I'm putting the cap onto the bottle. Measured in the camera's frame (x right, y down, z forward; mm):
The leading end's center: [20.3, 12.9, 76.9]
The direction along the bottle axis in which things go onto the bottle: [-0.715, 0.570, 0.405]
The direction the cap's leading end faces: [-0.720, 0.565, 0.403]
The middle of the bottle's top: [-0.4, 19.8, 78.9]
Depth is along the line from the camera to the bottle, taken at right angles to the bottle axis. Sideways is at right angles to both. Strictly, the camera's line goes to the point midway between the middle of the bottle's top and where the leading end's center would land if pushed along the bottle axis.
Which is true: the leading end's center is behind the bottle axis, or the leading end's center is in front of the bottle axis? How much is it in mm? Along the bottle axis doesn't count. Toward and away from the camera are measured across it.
behind, 8.2 mm
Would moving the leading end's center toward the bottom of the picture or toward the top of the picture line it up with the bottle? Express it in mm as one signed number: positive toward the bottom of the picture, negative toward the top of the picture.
-5.5
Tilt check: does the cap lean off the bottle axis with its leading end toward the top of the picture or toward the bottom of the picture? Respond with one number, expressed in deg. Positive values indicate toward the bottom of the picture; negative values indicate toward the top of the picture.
0
